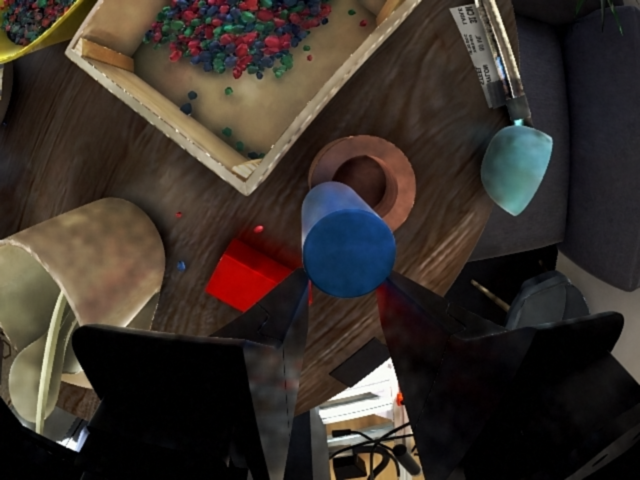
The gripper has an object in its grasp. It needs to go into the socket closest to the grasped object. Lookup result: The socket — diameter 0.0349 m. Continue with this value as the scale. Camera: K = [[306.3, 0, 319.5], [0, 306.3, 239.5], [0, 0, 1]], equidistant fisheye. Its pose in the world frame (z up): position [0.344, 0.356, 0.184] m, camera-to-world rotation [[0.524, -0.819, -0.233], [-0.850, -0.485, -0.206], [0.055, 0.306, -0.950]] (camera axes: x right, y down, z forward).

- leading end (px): (331, 211)
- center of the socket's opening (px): (364, 190)
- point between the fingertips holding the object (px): (338, 281)
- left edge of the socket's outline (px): (330, 190)
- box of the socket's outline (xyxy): [330, 155, 398, 223]
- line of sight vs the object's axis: 14°
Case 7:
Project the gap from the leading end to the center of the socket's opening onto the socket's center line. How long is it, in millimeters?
Hard to tell from nearly end-on: roughly 0 to 9 mm. A side view would help.
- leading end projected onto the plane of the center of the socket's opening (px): (331, 209)
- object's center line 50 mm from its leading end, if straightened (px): (345, 243)
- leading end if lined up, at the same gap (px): (366, 191)
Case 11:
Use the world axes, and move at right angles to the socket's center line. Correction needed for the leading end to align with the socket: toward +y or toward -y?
-y
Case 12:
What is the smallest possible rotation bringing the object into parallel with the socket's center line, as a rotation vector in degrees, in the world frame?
[-1, 0, 0]
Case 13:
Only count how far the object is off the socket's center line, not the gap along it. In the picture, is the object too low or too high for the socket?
It's too low in the picture.
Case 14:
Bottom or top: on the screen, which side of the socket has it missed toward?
bottom
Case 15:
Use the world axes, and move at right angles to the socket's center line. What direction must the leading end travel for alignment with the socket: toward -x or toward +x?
+x
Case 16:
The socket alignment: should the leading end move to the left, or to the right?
right
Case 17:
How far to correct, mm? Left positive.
-16.9 mm
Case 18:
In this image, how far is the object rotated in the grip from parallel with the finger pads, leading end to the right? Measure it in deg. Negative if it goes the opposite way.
-2
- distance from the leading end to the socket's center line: 19.6 mm
